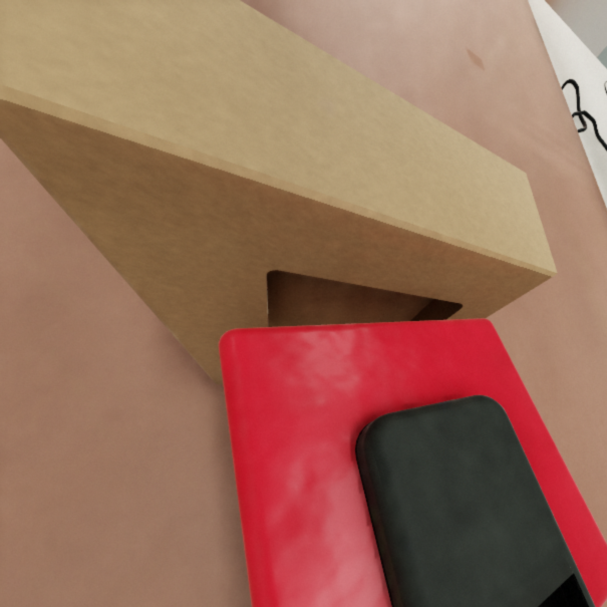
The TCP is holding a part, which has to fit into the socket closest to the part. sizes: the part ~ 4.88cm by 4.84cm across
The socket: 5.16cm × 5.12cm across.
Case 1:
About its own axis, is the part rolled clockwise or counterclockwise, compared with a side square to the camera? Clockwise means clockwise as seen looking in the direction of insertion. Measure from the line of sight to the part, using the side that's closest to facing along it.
clockwise
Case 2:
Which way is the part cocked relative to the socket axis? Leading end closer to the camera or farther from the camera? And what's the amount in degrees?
5.6° farther
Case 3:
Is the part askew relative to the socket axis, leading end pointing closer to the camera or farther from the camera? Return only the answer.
farther
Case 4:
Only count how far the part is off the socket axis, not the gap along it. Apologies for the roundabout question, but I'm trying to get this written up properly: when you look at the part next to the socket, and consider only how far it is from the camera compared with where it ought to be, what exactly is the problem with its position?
It's too close to the camera
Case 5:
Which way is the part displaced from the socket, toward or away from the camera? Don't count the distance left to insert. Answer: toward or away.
toward
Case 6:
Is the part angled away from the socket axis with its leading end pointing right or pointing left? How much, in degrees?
10.7° left
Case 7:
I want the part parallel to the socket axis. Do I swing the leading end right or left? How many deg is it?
10.7° right
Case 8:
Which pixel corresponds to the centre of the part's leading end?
[354, 377]
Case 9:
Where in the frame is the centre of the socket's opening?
[353, 335]
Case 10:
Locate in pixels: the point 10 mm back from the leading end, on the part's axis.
[366, 414]
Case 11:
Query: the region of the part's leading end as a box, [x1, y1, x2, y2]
[214, 313, 491, 422]
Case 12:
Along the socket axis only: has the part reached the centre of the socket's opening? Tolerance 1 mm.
no
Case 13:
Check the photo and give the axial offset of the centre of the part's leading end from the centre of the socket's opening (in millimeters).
19
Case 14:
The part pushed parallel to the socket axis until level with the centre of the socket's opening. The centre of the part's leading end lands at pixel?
[348, 309]
